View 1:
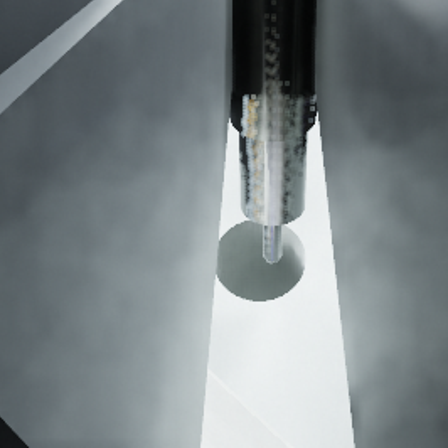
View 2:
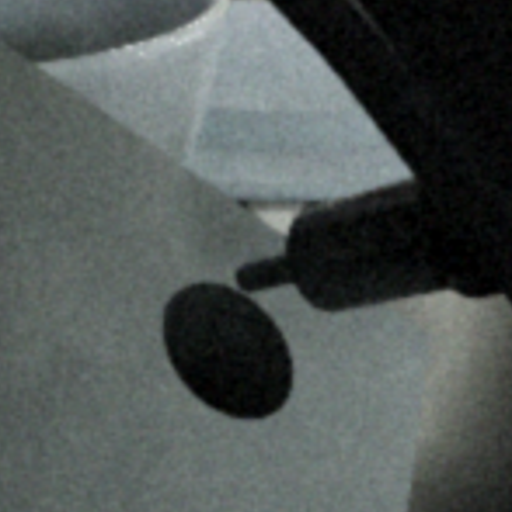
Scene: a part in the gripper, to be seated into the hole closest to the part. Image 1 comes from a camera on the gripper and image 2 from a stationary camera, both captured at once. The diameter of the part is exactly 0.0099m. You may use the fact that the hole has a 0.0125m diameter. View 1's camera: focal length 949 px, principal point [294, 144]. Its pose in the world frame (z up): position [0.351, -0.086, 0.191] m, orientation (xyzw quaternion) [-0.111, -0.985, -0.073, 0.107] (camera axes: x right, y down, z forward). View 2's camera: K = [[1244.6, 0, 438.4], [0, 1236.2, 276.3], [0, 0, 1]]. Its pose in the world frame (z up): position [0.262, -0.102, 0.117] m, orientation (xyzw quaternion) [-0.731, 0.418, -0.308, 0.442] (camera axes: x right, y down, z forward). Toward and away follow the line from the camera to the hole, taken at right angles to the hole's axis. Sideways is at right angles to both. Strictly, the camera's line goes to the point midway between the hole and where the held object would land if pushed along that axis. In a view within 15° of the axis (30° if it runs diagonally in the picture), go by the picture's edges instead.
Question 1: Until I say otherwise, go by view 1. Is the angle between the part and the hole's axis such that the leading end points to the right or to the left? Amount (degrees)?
1° left

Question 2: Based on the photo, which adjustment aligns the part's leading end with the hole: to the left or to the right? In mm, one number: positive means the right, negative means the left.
-1.7

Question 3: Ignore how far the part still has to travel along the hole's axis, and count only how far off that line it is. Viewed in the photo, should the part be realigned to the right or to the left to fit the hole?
Left

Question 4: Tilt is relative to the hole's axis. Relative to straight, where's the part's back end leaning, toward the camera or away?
It's leaning away from the camera.

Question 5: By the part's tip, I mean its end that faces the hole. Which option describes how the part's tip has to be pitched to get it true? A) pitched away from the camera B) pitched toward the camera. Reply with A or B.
A

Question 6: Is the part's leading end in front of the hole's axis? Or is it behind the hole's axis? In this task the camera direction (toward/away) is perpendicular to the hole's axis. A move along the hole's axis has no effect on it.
in front

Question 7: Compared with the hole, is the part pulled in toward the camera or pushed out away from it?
Pulled in

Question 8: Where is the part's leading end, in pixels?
[272, 260]

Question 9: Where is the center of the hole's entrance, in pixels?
[259, 258]

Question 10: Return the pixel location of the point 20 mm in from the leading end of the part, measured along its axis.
[273, 131]

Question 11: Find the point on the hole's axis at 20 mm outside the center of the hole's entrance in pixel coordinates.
[257, 179]

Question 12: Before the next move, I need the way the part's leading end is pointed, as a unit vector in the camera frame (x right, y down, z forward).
[-0.02, 0.81, 0.59]

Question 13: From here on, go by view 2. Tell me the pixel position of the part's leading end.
[240, 280]

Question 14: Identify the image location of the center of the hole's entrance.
[230, 349]

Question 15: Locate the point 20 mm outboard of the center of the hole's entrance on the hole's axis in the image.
[391, 220]

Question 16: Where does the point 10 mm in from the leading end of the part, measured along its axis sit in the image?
[333, 256]

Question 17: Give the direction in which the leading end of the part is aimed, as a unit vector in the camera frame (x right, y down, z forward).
[-0.77, 0.17, 0.62]

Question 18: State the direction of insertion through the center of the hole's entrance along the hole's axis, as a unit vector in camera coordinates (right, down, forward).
[-0.66, 0.49, 0.56]

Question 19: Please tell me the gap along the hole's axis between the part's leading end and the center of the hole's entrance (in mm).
5.9

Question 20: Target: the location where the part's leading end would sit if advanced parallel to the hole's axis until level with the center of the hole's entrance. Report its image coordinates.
[197, 316]

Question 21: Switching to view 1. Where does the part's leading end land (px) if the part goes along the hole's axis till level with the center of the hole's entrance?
[272, 281]
